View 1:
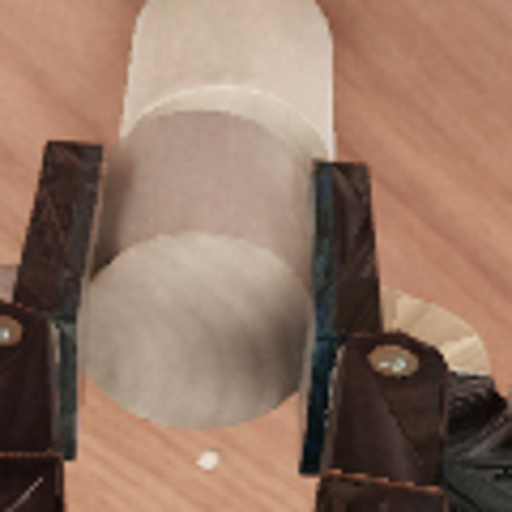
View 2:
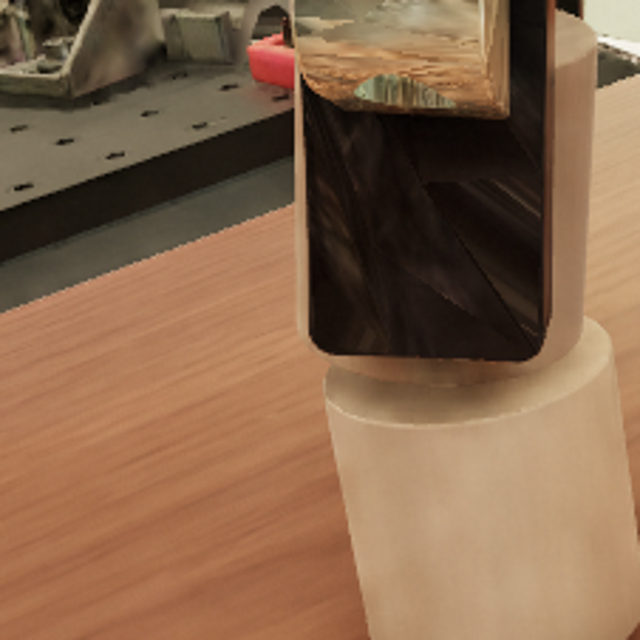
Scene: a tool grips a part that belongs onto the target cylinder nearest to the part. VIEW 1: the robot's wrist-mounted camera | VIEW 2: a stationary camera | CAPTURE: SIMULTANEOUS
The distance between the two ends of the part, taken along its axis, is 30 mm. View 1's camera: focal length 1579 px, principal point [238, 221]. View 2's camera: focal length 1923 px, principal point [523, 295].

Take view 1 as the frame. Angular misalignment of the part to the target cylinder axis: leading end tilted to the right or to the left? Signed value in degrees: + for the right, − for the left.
-1
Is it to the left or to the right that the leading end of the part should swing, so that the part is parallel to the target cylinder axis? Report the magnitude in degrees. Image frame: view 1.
right, 1°
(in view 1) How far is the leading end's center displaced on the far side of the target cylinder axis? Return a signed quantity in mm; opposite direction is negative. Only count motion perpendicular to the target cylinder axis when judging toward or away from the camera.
2.6
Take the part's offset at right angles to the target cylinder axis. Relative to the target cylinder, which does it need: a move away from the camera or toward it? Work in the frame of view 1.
toward
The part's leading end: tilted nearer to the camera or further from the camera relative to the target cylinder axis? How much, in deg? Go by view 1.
further, 10°
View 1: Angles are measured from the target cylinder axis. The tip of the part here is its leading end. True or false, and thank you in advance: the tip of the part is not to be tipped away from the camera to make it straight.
True
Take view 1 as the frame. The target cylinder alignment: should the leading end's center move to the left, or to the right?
right
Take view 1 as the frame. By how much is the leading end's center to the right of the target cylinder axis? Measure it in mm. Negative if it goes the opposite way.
-2.8
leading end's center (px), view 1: [202, 203]
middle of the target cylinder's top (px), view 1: [225, 175]
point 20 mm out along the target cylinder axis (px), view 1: [219, 280]
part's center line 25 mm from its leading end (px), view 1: [196, 313]
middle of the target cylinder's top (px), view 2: [466, 359]
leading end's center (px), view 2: [440, 324]
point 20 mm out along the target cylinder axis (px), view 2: [436, 166]
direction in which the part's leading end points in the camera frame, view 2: [-0.03, 0.92, 0.39]
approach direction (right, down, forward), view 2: [0.13, 0.92, 0.36]
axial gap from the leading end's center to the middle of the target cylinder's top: 2.8 mm
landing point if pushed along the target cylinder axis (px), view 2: [444, 349]
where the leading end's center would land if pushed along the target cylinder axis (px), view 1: [203, 189]
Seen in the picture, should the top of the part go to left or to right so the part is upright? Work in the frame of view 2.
left
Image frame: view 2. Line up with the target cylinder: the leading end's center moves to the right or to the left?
right
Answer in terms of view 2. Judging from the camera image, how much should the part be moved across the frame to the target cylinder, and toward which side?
2.0 mm toward the right
